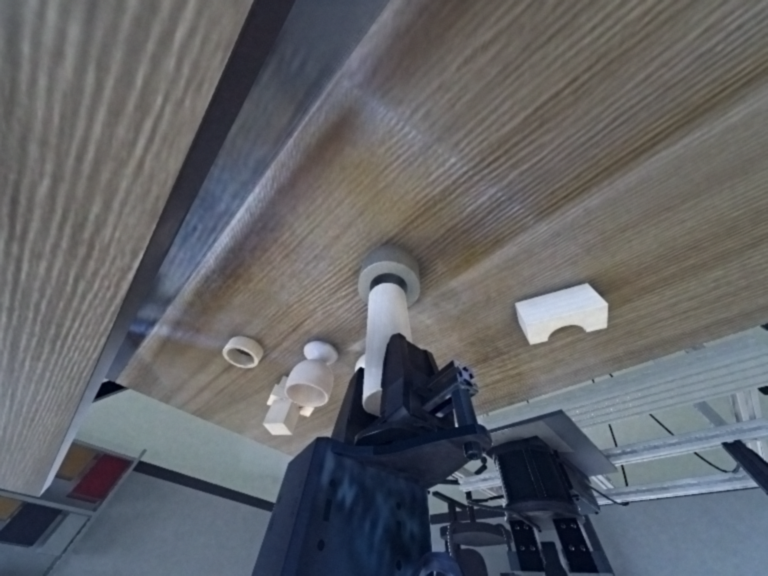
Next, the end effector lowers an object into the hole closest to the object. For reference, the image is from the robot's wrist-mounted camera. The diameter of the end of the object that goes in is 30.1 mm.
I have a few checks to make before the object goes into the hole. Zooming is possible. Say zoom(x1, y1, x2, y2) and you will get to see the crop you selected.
zoom(330, 260, 460, 390)
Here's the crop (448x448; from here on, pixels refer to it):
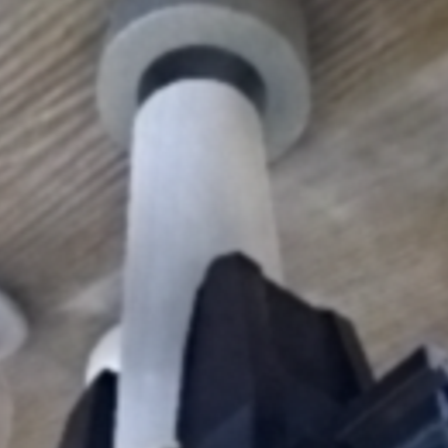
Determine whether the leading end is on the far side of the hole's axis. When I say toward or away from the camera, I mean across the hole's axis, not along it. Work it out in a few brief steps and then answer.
Leading end at (197, 131), hole at (201, 100)
Gap along the axis ≈ 8.2 mm
Pushed straight in, it lands at (199, 111)
Its miss has a component of 11.2 px to the far side
Scale that way ≈ 3.27 px/mm
Offset = 11.2 / 3.27 = 3.4 mm
=> Yes
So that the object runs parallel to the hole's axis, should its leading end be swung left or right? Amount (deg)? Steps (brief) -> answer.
Leading end at (197, 131)
30 mm back along its center line: (200, 217)
If it were straight, that would be at (188, 221)
The difference has a component of 11.9 px right
At about 4.79 px/mm, that's 11.9 / 4.79 = 2.5 mm
Its back end leans asin(2.5 / 30) = 5° that way, so its leading end points left
=> 5° right
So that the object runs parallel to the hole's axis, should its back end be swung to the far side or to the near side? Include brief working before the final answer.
If it were straight, the object would be seen about 39° from end-on
It's seen about 36° from end-on
Its back end leans 39 - 36 = 3° to the near side, so its leading end points to the far side
=> Far side
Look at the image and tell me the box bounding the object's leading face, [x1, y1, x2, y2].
[134, 79, 260, 180]
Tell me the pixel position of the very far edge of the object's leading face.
(192, 180)
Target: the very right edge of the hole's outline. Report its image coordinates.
(267, 106)
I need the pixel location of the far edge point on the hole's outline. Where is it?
(197, 150)
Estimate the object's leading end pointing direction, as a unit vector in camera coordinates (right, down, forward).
[-0.02, -0.56, 0.83]
